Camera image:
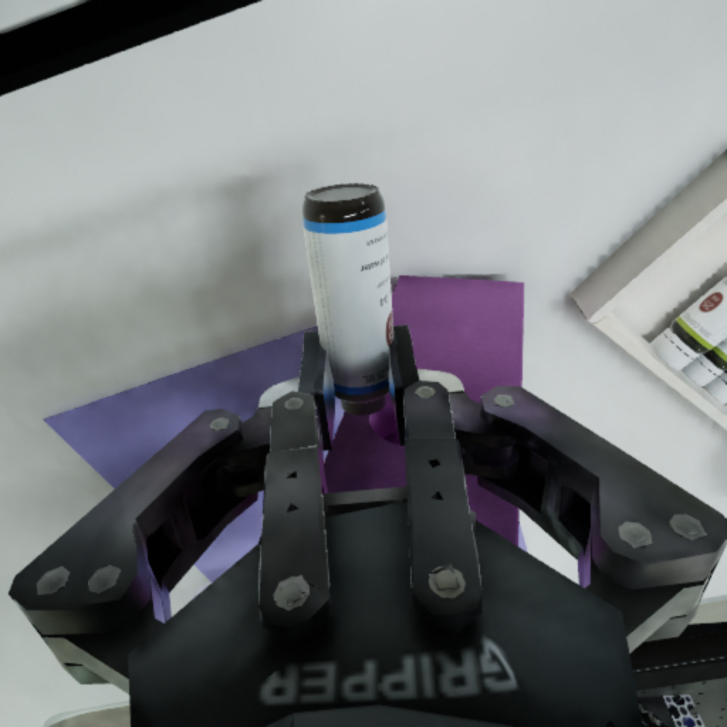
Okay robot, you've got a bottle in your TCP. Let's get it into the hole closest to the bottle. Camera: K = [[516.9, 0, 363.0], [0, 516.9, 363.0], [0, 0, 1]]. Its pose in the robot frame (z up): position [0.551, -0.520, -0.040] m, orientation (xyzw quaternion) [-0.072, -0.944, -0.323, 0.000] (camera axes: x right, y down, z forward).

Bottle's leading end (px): [363, 401]
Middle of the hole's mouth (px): [408, 416]
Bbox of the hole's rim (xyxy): [369, 390, 448, 445]
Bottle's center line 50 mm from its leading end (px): [349, 265]
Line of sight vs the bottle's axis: 55°
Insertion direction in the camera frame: [0.07, 0.79, 0.61]
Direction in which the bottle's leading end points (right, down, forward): [0.08, 0.85, 0.52]
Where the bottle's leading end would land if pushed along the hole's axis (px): [365, 420]
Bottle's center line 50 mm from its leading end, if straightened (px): [351, 273]
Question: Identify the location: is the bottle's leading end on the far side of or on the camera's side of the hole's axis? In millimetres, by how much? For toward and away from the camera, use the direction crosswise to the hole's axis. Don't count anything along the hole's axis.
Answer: Camera's side, 0.9 mm
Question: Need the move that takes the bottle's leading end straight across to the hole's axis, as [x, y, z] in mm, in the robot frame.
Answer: [-15.7, 1.0, -0.2]
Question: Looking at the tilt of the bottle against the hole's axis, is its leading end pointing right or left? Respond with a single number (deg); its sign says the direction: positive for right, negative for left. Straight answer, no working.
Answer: 1
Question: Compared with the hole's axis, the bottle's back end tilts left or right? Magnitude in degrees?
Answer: Left, 1°
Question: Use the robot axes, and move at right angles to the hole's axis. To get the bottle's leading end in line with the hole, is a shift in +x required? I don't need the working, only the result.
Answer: No
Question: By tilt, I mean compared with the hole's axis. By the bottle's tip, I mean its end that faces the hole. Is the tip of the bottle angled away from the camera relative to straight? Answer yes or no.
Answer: no
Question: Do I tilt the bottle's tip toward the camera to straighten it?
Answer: No.
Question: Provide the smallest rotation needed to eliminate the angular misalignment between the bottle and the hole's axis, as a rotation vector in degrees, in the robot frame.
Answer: [-7, 0, 0]
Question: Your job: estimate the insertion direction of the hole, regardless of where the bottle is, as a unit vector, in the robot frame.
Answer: [0.07, 1.00, 0.00]
